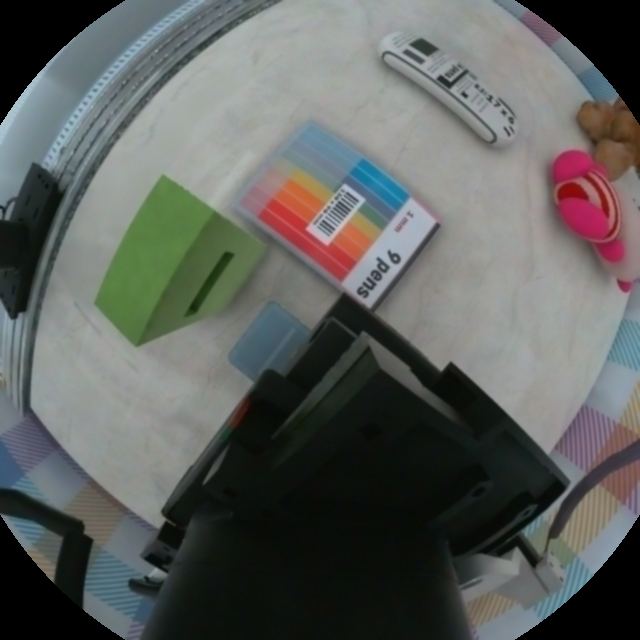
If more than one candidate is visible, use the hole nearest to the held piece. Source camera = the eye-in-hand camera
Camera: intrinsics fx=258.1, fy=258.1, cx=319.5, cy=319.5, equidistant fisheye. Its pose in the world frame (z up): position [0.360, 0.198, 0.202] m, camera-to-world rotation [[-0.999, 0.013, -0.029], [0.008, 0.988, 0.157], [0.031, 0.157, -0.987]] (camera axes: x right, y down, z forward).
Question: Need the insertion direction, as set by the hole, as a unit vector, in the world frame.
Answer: [0.79, -0.62, 0.00]

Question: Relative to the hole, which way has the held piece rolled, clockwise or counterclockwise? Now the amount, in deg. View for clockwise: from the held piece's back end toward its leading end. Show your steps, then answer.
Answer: Across its leading end, its midline runs from (229, 356) to (271, 300)
Matched to the hole, that would run from (231, 355) to (270, 300)
So it's rolled about 11° clockwise
Answer: clockwise, 11°

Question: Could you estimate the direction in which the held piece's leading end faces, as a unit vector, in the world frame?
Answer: [0.78, -0.62, -0.11]

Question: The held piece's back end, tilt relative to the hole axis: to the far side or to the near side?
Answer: near side

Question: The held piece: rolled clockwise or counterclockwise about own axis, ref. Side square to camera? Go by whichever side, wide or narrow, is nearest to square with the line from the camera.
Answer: counterclockwise

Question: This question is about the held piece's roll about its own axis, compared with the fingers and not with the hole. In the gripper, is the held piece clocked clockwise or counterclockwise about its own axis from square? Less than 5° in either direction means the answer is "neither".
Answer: clockwise

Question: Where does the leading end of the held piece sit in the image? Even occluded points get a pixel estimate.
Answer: (249, 328)

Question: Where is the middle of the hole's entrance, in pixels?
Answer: (208, 284)

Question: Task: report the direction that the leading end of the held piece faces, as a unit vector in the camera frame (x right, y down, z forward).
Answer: [-0.79, -0.62, -0.01]

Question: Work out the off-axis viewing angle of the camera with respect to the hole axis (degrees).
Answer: 73°

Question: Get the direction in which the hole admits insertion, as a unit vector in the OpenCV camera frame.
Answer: [-0.79, -0.60, -0.12]

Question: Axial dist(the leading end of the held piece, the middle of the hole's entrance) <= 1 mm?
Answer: no

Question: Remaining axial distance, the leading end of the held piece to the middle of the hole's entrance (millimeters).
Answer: 31.5 mm

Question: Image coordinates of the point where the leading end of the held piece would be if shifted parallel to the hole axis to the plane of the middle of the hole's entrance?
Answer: (203, 292)

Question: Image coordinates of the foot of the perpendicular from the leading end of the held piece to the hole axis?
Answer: (255, 321)

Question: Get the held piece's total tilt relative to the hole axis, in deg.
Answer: 6°
